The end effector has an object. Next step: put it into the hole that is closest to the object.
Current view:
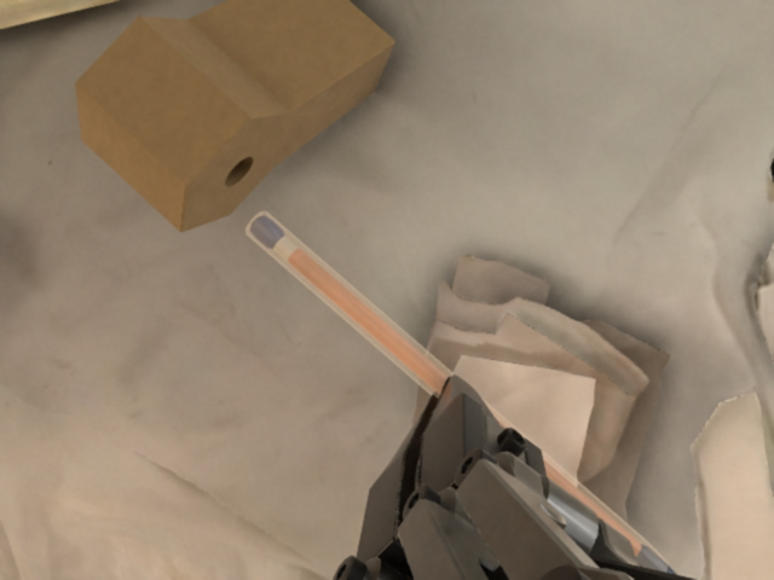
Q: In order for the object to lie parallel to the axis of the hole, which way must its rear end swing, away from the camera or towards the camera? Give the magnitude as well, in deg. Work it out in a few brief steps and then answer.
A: If it were straight, the object would be seen about 74° from end-on
It's seen about 75° from end-on
Its rear end leans 75 - 74 = 1° away from the camera, so its leading end points towards the camera
=> towards, 1°
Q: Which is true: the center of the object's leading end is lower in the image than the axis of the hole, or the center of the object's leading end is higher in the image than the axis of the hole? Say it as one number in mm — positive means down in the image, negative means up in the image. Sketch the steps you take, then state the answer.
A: Leading end at (254, 221), hole at (239, 171)
Gap along the axis ≈ 11.1 mm
Pushed straight in, it lands at (222, 192)
Its miss has a component of 25.9 px down in the image
Scale that way ≈ 3.94 px/mm
Offset = 25.9 / 3.94 = 6.6 mm
=> 6.6
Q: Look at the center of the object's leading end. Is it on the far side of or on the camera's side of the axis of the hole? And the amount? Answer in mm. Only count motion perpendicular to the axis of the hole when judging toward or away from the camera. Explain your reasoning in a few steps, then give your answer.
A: Leading end at (254, 221), hole at (239, 171)
Gap along the axis ≈ 11.1 mm
Pushed straight in, it lands at (222, 192)
Its miss has a component of 2.0 px away from the camera
Scale that way ≈ 1.37 px/mm
Offset = 2.0 / 1.37 = 1.5 mm
=> far side, 1.5 mm
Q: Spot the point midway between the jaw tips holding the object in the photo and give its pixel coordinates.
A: (453, 386)
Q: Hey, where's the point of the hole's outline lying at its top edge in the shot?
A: (252, 157)
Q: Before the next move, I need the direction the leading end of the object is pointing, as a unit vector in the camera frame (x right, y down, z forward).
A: [-0.76, -0.65, 0.06]
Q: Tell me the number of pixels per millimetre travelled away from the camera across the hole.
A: 1.4
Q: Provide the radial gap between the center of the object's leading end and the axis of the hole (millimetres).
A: 6.7 mm
